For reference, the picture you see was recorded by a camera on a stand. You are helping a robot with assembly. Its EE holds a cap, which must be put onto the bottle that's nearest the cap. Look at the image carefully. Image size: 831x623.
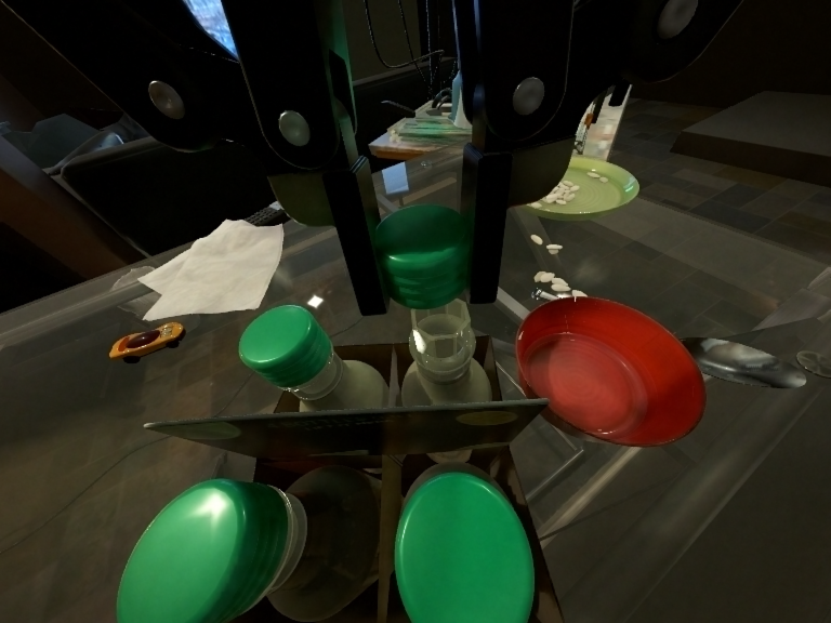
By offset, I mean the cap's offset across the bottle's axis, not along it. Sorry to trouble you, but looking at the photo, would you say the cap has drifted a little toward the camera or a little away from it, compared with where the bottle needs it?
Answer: away
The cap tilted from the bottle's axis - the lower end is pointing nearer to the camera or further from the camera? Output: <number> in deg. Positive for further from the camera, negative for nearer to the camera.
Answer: 2
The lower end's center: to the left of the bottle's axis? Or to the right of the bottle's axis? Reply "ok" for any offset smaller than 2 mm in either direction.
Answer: Left
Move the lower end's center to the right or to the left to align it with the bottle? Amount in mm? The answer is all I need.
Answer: 3.3 mm right
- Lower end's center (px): (425, 277)
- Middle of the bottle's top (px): (439, 315)
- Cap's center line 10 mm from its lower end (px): (422, 252)
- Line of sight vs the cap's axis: 44 deg
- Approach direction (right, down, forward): [0.12, 0.62, 0.77]
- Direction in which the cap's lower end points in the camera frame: [0.11, 0.59, 0.80]
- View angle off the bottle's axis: 38 deg
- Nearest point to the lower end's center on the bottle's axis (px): (437, 288)
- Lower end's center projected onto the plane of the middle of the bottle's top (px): (428, 304)
